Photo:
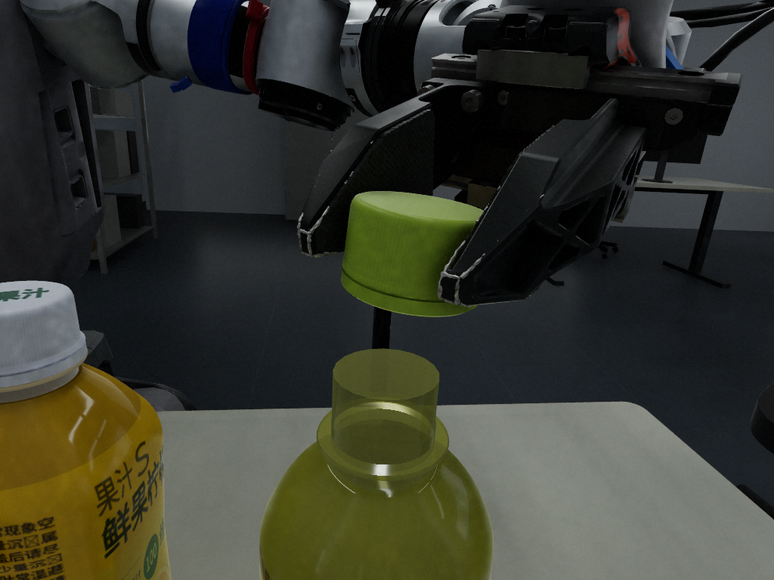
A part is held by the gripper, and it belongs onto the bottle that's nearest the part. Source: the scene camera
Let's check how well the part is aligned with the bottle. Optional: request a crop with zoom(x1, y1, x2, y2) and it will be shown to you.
zoom(260, 110, 600, 450)
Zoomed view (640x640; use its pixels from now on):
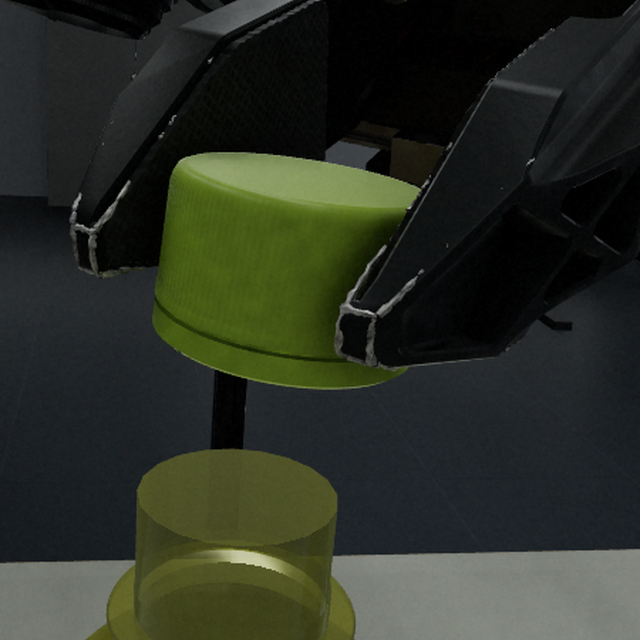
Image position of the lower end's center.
[281, 337]
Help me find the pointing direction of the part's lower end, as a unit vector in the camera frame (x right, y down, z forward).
[-0.14, 0.93, 0.34]
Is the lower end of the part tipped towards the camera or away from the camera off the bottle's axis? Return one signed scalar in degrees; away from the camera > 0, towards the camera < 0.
1.4
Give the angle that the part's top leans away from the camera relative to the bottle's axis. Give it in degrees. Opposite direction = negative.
-1.4
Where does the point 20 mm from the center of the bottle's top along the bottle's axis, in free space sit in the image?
[247, 335]
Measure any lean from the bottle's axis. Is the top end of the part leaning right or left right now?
Right
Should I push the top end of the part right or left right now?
Left
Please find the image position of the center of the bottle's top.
[237, 492]
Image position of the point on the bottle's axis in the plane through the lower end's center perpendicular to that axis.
[247, 333]
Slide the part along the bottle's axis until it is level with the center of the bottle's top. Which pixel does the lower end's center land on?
[269, 496]
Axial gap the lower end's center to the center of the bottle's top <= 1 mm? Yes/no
no
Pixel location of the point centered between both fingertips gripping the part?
[199, 292]
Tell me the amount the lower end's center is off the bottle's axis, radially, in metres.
0.0038
